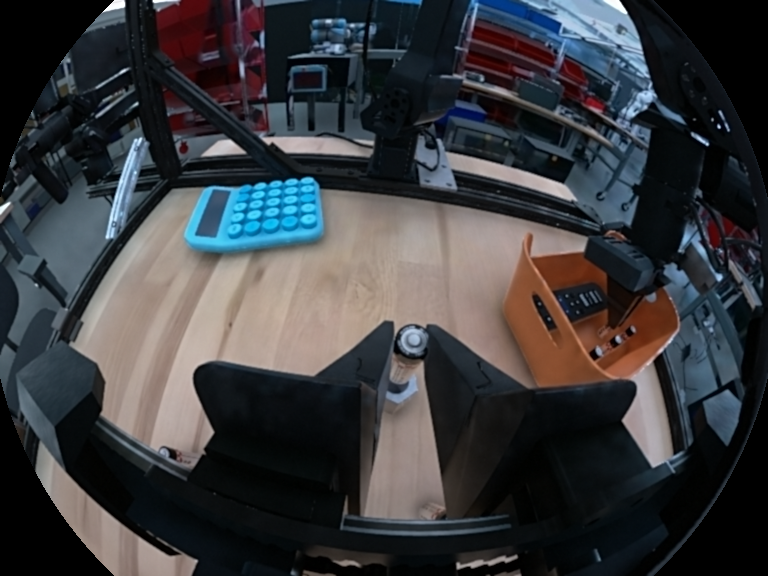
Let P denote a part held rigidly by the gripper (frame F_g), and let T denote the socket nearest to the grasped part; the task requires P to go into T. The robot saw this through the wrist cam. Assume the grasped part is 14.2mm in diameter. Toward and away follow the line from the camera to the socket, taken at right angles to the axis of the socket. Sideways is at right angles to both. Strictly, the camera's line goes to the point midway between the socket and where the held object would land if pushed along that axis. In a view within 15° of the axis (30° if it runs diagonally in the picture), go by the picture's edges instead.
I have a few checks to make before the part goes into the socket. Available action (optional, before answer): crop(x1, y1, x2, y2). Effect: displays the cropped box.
crop(330, 300, 470, 440)
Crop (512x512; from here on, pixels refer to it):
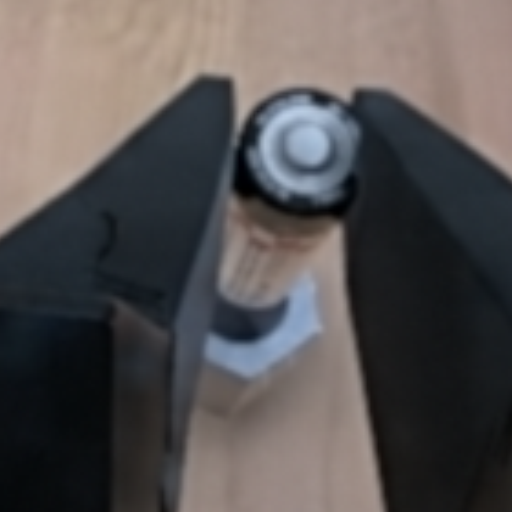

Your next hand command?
Swing the part's tail end 7° away from the camera, pivoting on its leading end. Shift the part 2.9 mm away from the camera. Then push it straight in.

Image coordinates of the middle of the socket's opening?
(240, 297)

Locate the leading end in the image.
(255, 261)

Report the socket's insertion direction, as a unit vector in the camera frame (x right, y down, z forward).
[-0.11, 0.61, 0.79]

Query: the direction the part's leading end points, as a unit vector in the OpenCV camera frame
[-0.05, 0.52, 0.85]

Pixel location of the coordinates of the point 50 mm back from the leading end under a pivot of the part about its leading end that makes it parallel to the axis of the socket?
(330, 96)

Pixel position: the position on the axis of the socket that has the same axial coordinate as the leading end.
(265, 246)

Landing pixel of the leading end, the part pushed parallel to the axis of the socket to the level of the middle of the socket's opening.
(231, 310)

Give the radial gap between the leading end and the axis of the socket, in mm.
2.9 mm
